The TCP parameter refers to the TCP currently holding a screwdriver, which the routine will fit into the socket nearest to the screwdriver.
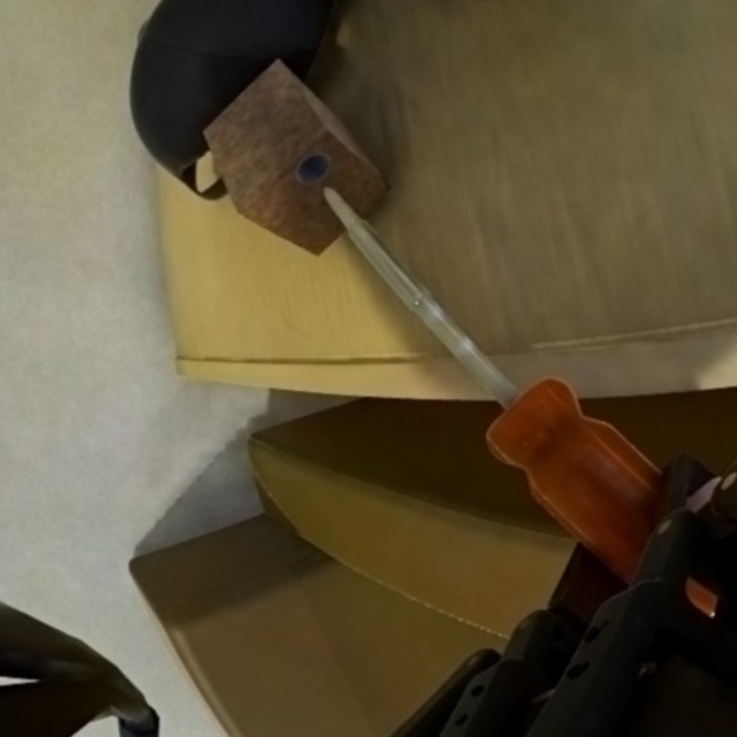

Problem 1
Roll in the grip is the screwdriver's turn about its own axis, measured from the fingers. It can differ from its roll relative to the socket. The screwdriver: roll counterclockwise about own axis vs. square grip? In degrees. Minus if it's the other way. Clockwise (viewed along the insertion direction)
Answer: -31
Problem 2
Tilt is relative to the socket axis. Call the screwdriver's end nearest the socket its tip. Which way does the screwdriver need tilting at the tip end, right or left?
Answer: Right
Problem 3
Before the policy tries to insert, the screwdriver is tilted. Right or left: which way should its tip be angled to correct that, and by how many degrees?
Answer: Right, 5 degrees
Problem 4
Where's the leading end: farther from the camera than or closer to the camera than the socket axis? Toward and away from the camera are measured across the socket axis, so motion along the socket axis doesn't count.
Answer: Closer
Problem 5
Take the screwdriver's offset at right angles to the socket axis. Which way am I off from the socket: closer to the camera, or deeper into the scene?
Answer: Closer to the camera.
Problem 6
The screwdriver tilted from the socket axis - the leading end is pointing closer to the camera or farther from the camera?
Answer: Closer
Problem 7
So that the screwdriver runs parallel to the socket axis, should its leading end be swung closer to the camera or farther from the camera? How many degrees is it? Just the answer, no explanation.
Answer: 2 degrees farther
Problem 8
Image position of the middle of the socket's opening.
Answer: [313, 168]
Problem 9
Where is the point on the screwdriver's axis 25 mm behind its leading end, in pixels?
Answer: [363, 234]
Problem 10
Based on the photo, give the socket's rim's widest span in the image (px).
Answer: 34
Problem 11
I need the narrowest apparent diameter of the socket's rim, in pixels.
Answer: 23
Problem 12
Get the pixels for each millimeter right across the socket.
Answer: 2.6
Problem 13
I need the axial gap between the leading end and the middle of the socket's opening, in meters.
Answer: 0.016
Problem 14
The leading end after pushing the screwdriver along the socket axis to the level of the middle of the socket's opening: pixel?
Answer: [307, 161]
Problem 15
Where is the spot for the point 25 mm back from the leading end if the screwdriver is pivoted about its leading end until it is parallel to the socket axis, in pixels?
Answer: [357, 237]
